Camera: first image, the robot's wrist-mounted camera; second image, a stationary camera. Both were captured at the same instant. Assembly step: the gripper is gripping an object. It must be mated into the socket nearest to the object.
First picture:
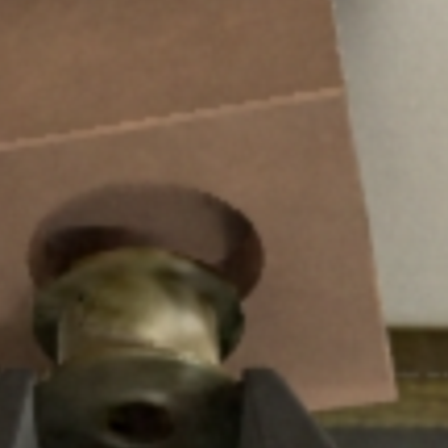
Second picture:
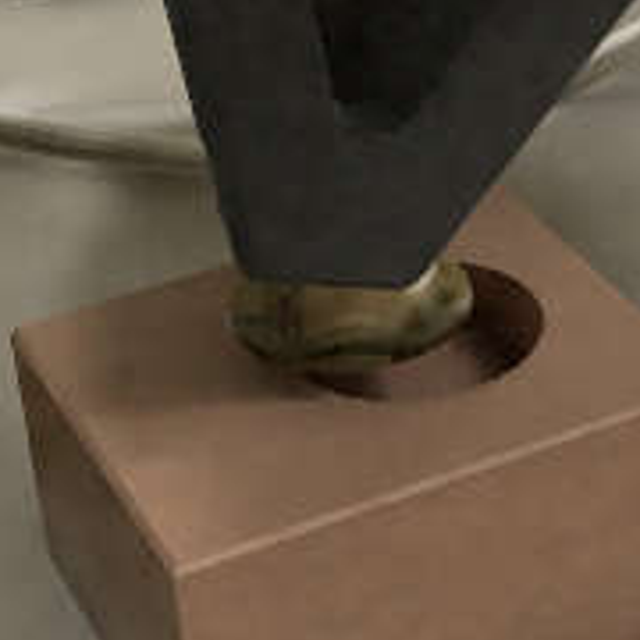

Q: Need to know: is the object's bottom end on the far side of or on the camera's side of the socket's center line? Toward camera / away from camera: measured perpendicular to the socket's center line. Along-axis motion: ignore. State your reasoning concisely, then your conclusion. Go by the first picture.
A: The first picture: leading end at (138, 317), socket at (145, 262)
The second picture: leading end at (350, 306), socket at (412, 327)
Let g be the gap along the axis, d the offset away from the first picture's camera, and s the offset to the right in the first picture
s ≈ -0.6 mm
In the first picture it looks 5.2 mm out along the axis: 0.78 g + 0.63 d = 5.2
In the second picture it looks -5.0 mm across the axis (right is positive): -0.99 d + 0.15 s = -5.0
Solving: g = 2.7 mm, d = 5.0 mm
Final answer: far side
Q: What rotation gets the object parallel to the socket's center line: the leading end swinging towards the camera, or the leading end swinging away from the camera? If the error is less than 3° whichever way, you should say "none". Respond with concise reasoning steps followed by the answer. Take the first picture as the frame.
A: Leading end at (138, 317)
10 mm back along its center line: (138, 407)
If it were straight, that would be at (137, 408)
The difference has a component of 1.3 px towards the camera
At about 6.11 px/mm, that's 1.3 / 6.11 = 0.2 mm
Its rear end leans asin(0.2 / 10) = 1° that way, so its leading end points away from the camera
Final answer: none
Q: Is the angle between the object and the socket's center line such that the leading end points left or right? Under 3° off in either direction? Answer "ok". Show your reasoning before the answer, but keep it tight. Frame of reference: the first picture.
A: Leading end at (138, 317)
10 mm back along its center line: (138, 407)
If it were straight, that would be at (137, 408)
The difference has a component of 0.7 px right
At about 11.04 px/mm, that's 0.7 / 11.04 = 0.1 mm
Its rear end leans asin(0.1 / 10) = 1° that way, so its leading end points left
Final answer: ok
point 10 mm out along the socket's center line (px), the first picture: (145, 351)
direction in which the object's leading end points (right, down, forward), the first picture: [-0.01, -0.69, 0.72]
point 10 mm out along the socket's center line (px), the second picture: (402, 224)
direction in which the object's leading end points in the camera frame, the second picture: [0.04, 0.90, 0.44]
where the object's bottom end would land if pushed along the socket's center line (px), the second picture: (353, 334)
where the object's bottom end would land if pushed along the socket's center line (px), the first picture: (138, 295)
